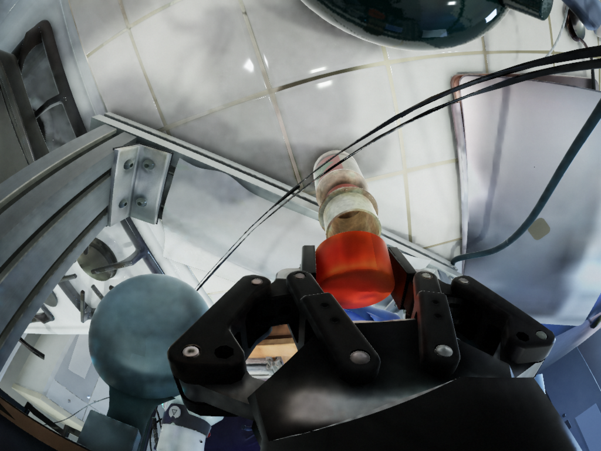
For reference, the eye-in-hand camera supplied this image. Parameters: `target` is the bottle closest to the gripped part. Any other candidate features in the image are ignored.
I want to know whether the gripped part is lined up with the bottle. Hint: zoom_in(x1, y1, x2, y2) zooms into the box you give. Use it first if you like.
zoom_in(270, 150, 430, 310)
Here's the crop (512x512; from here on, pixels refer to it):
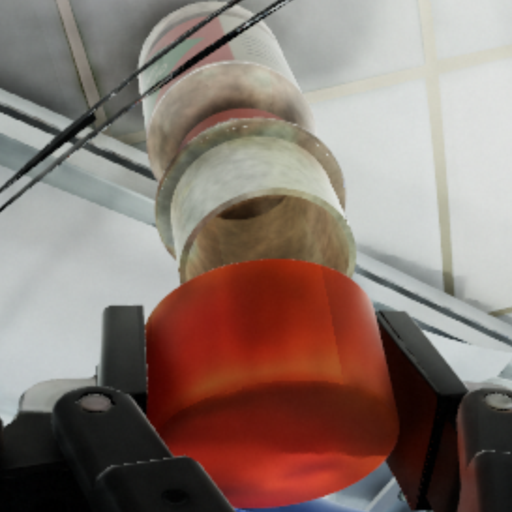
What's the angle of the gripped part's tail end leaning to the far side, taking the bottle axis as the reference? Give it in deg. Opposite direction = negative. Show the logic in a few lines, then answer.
If it were straight, the gripped part would be seen about 40° from end-on
It's seen about 54° from end-on
Its tail end leans 54 - 40 = 14° to the far side, so its leading end points to the near side
So: 14
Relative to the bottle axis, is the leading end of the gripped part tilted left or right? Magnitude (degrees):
5° right
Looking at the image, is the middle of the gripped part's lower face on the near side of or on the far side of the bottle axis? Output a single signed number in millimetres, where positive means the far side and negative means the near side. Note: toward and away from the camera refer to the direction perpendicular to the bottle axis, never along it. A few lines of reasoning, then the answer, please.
Leading end at [259, 336], bottle at [268, 266]
Gap along the axis ≈ 27.2 mm
Pushed straight on, it lands at [239, 252]
Its miss has a component of 21.1 px to the near side
Scale that way ≈ 3.93 px/mm
Offset = 21.1 / 3.93 = 5.4 mm
So: -5.4
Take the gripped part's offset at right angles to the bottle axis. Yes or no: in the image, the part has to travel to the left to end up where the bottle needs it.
No
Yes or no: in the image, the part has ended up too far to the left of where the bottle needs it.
Yes
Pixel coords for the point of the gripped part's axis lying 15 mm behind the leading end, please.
[268, 405]
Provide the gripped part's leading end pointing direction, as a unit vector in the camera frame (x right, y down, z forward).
[0.01, -0.73, 0.68]
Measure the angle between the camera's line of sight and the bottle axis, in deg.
36
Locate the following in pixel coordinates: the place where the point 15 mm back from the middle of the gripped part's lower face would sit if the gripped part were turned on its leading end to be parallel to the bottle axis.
[272, 391]
